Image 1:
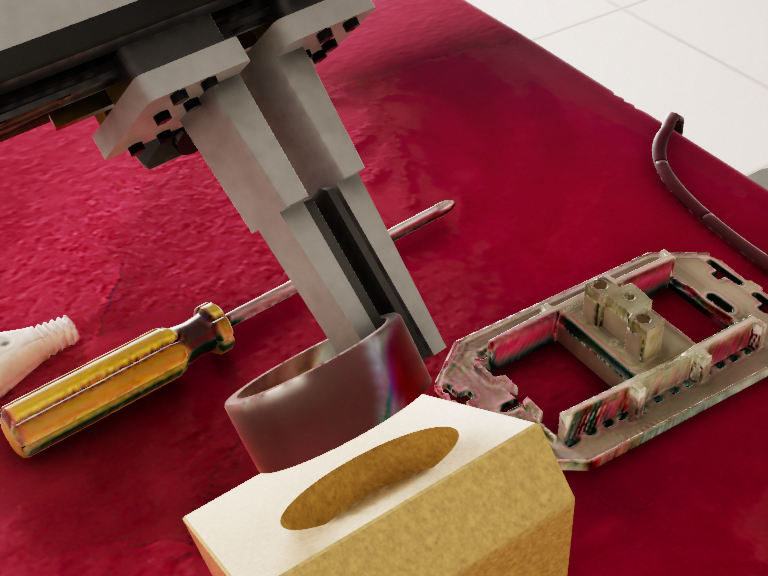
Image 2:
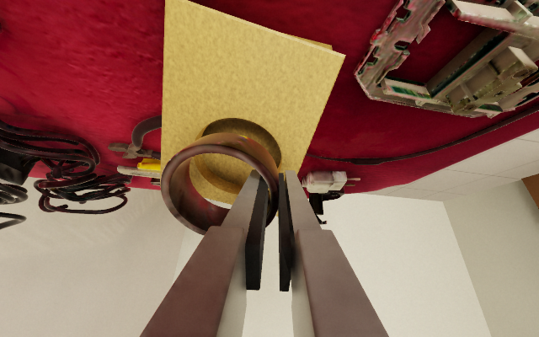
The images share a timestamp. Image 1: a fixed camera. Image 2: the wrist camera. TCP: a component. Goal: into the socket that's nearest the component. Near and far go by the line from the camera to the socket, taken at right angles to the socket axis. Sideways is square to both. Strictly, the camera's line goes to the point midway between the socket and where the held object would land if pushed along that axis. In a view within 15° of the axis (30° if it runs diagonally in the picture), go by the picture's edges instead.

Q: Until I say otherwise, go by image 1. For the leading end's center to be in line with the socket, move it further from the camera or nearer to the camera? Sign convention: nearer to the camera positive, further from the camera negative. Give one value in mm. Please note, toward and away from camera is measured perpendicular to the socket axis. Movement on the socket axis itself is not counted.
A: -2.6
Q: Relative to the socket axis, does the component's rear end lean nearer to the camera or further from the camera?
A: Further
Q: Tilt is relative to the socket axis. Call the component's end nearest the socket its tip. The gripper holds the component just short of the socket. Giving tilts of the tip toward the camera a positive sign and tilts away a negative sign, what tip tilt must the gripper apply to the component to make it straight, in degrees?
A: -3°
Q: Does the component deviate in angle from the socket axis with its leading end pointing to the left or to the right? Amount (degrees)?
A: Right, 1 deg
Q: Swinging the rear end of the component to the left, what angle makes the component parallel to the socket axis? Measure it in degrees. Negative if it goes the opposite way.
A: -1
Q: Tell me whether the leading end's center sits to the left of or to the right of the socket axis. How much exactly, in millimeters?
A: Right, 0.5 mm
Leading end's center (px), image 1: (345, 423)
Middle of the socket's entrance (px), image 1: (369, 476)
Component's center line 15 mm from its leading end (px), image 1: (315, 365)
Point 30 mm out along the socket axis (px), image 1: (312, 362)
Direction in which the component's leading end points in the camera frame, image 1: [0.45, 0.89, 0.09]
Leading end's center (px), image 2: (230, 177)
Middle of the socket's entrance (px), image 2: (237, 159)
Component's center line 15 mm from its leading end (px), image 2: (221, 194)
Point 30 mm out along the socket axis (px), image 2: (222, 191)
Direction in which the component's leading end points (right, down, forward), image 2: [0.03, -0.40, 0.92]
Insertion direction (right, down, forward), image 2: [0.04, -0.44, 0.90]
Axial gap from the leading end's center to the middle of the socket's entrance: 14.3 mm
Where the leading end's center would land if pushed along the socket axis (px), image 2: (236, 164)
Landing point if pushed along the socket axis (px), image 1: (372, 478)
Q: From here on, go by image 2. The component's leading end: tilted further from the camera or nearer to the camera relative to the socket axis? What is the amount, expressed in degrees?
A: Further, 3 deg
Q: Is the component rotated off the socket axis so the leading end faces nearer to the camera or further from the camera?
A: Further
